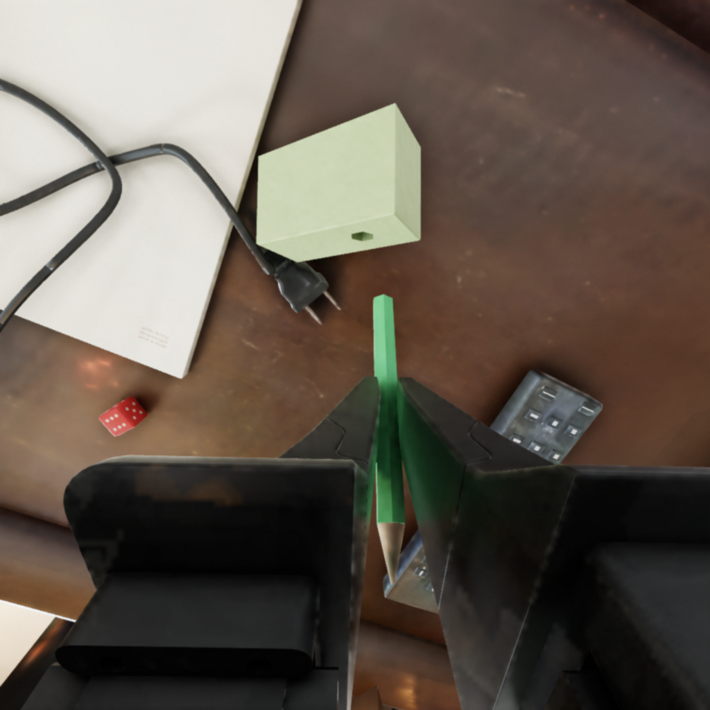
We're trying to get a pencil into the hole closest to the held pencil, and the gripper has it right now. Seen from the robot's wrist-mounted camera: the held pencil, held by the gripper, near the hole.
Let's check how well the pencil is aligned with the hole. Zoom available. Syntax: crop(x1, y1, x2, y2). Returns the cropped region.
crop(290, 170, 490, 370)
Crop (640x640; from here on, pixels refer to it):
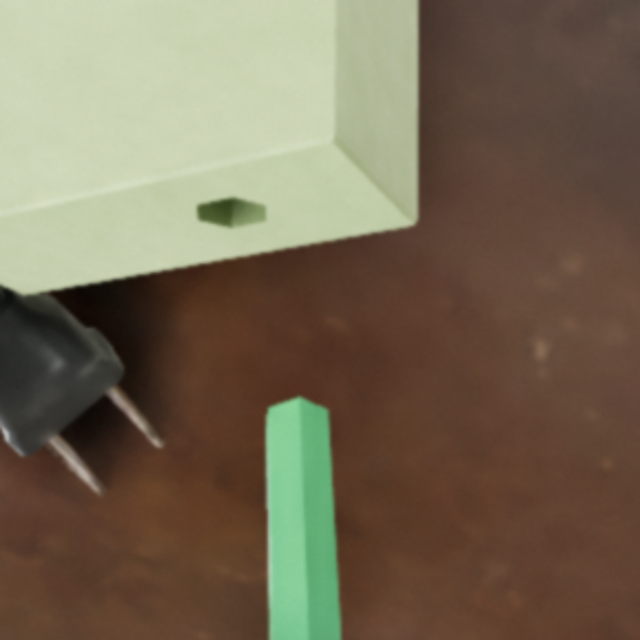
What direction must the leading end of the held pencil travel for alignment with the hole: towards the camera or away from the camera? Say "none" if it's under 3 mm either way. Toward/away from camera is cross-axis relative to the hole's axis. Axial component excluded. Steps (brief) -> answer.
Leading end at (296, 419), hole at (232, 213)
Gap along the axis ≈ 20.8 mm
Pushed straight in, it lands at (298, 243)
Its miss has a component of 31.2 px away from the camera
Scale that way ≈ 3.28 px/mm
Offset = 31.2 / 3.28 = 9.5 mm
=> Towards
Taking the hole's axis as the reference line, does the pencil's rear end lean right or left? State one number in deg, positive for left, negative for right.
-1
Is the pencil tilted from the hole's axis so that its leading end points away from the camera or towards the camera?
Away
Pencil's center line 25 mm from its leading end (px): (303, 598)
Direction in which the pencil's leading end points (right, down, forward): [0.02, -0.83, 0.55]
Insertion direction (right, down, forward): [0.01, -1.00, 0.05]
